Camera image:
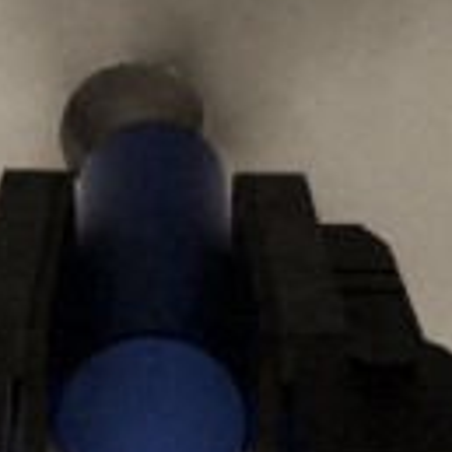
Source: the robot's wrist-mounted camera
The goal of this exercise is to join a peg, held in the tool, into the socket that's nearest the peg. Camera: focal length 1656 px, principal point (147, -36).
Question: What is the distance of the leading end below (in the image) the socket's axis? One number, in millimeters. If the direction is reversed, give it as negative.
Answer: 4.0
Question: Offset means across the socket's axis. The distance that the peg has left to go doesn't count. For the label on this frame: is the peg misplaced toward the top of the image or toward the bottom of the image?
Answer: Bottom
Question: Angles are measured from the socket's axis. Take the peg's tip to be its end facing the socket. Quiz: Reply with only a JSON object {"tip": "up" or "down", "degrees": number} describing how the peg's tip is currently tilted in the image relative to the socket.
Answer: {"tip": "up", "degrees": 7}
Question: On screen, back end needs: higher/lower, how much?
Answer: Higher, 7°
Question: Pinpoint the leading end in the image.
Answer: (152, 187)
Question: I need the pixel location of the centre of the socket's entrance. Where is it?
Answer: (134, 134)
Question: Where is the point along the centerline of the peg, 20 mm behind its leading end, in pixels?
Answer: (152, 267)
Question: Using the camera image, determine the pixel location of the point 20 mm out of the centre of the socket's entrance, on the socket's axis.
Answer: (131, 182)
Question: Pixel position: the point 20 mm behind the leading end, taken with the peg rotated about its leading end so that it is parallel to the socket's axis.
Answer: (152, 244)
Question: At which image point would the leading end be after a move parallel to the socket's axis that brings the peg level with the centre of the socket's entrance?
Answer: (153, 168)
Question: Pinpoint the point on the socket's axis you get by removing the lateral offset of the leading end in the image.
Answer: (133, 151)
